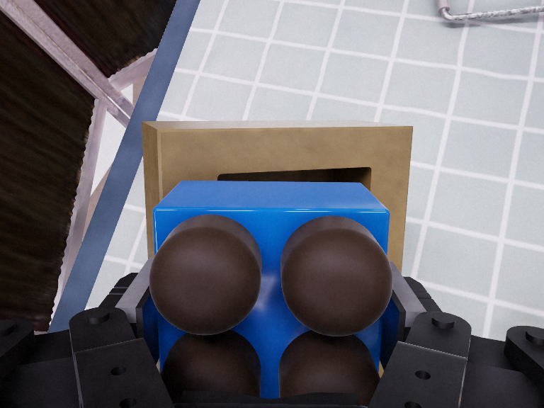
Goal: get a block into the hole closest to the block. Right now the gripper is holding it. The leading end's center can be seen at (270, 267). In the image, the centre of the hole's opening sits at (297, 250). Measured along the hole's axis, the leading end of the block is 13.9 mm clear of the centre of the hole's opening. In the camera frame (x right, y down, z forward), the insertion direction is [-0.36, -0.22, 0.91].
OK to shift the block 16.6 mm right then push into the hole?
Not yet. Swing the block's rear end 21° right, pivoting on its leading end. Then make that move, and guide it straight in.

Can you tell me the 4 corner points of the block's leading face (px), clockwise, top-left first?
(178, 180), (363, 182), (353, 348), (184, 346)

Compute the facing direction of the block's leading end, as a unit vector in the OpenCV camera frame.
[-0.01, -0.23, 0.97]

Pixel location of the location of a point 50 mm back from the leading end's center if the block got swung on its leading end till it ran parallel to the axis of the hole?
(340, 334)

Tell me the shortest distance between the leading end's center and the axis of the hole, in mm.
16.6 mm
